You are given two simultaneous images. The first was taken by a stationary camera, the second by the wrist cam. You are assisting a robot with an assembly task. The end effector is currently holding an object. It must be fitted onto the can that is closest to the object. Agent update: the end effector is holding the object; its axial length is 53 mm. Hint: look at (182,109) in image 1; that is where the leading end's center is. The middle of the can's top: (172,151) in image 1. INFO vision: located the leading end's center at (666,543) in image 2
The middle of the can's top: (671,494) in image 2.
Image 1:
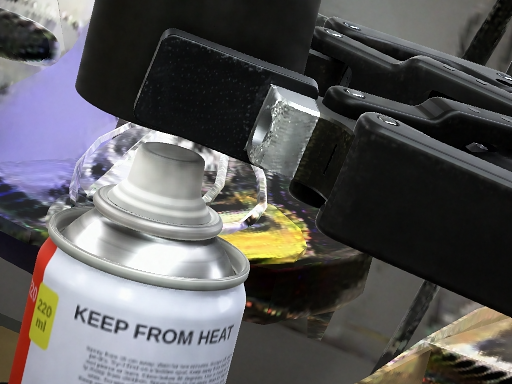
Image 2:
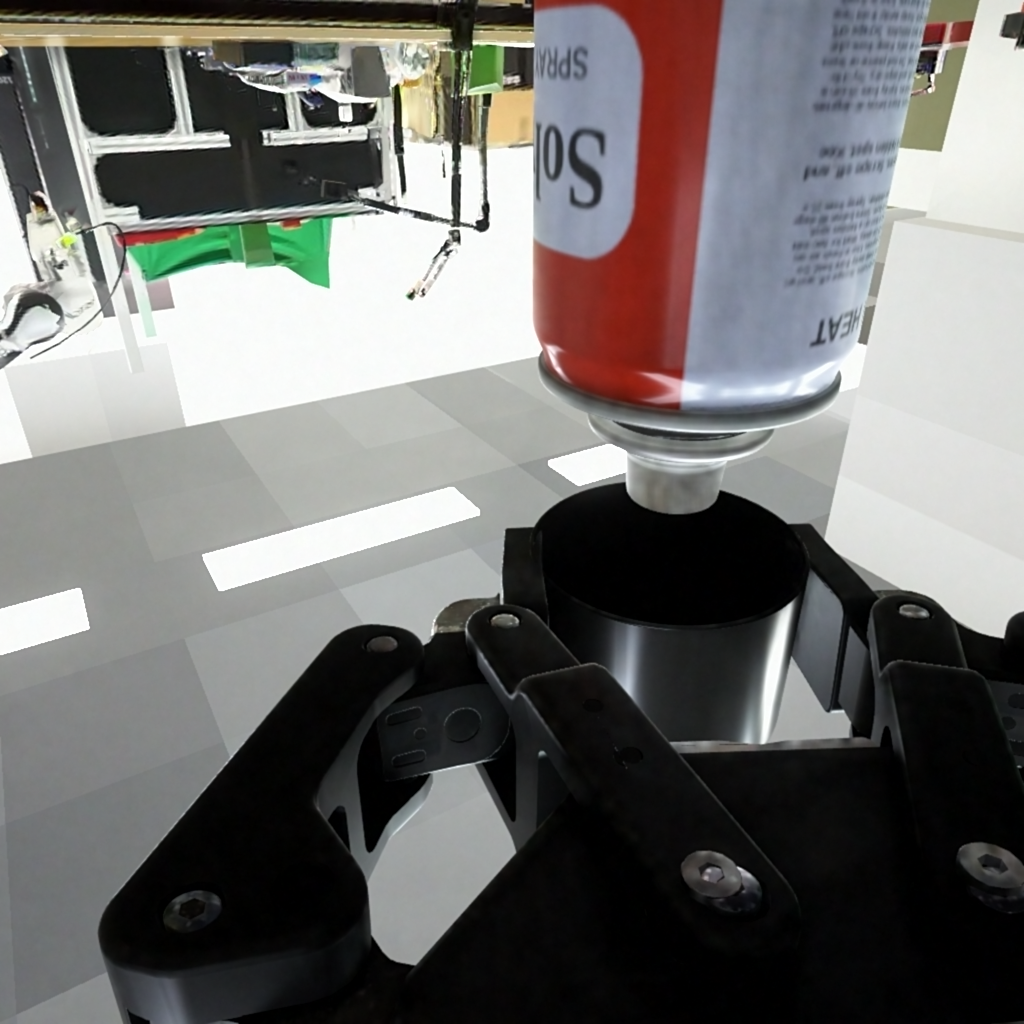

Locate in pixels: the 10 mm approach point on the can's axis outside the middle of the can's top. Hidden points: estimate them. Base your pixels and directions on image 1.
(181,112)
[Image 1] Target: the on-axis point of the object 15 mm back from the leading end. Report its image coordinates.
(196,49)
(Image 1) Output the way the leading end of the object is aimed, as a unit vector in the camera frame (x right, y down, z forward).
[-0.23, 0.94, 0.27]
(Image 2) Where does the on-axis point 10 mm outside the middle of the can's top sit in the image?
(666,540)
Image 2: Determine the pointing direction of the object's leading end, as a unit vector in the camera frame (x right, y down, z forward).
[-0.02, -0.87, -0.50]
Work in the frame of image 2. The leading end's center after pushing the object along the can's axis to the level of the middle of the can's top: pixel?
(671,494)
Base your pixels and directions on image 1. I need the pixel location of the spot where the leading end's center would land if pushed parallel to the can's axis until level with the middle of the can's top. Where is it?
(172,151)
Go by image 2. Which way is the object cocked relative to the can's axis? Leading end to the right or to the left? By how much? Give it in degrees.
1 degree left
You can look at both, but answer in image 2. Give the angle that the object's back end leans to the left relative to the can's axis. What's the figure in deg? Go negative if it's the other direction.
-1
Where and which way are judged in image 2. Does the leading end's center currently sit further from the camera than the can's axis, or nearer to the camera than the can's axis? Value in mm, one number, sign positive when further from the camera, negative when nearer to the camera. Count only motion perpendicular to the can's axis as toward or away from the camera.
0.0
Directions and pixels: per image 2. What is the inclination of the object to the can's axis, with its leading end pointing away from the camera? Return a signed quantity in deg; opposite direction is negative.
0
